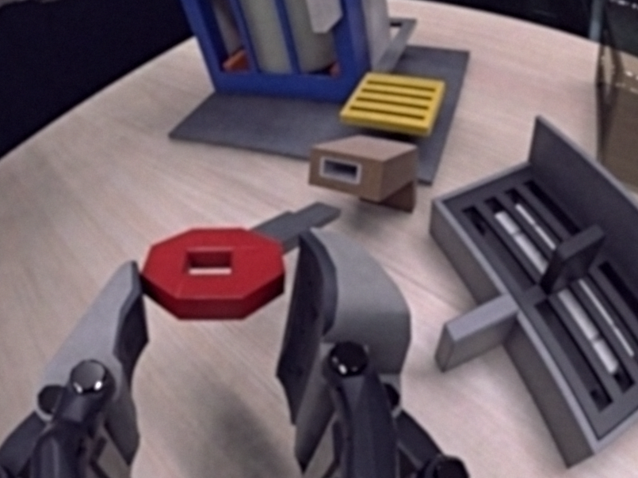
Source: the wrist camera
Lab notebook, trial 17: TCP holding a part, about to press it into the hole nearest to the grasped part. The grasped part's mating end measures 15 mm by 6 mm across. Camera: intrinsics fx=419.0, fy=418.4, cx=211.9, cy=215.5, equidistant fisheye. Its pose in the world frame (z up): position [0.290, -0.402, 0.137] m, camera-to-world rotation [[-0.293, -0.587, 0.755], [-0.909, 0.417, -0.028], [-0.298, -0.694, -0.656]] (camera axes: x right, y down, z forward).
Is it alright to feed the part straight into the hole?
No. Swing the part's tail end 8.4° toward the camera, pivoting on its leading end. Move the part 13 mm up in the image and 6 mm toward the camera. Then slide it straight in.
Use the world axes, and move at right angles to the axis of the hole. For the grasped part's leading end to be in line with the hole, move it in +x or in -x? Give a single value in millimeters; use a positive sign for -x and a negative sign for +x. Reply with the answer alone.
-6
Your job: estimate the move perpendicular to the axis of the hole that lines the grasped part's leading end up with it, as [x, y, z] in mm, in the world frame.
[5.7, -4.4, 12.0]
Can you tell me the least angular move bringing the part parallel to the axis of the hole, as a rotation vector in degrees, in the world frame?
[7, 1, 5]
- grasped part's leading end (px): (332, 207)
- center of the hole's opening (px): (339, 170)
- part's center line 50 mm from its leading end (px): (247, 251)
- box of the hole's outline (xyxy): [322, 158, 358, 182]
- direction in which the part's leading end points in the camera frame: [0.74, -0.30, 0.59]
